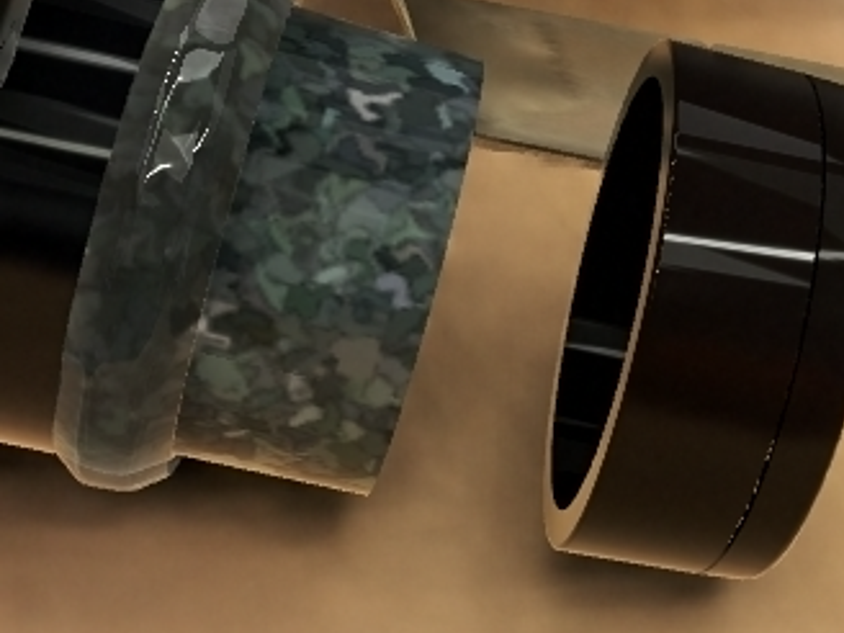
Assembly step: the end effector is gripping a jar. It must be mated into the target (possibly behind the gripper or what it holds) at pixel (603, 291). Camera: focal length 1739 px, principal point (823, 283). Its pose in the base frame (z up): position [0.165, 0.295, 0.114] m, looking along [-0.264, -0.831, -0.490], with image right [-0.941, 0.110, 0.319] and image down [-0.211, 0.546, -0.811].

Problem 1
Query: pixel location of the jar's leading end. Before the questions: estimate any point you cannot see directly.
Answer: (423, 275)
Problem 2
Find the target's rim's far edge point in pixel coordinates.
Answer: (575, 286)
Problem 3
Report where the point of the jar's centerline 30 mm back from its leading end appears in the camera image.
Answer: (84, 189)
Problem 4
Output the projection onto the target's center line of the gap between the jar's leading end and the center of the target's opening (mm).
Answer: 16.9 mm
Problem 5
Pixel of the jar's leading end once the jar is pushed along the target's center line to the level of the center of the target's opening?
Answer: (602, 312)
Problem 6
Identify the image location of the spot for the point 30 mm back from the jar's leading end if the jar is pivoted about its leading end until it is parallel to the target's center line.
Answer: (80, 204)
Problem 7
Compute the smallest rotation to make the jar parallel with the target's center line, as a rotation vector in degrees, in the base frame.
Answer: [0, 3, 1]
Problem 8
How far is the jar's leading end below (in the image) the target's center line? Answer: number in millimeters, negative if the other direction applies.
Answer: 2.0
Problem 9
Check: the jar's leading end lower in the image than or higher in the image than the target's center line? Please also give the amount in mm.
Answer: lower, 2.0 mm
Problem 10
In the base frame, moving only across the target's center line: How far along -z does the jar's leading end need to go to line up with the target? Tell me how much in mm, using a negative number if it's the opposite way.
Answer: -0.6
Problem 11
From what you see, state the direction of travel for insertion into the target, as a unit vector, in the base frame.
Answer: [-1.00, 0.00, 0.00]
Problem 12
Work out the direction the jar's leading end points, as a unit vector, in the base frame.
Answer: [-1.00, 0.01, -0.04]
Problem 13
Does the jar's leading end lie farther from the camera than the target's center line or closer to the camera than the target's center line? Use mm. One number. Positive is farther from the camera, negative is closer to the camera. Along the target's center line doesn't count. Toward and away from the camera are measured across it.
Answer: -2.0
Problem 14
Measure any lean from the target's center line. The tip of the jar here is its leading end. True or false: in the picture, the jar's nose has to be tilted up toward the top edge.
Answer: True
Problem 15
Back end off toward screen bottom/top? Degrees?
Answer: Toward screen top, 3°
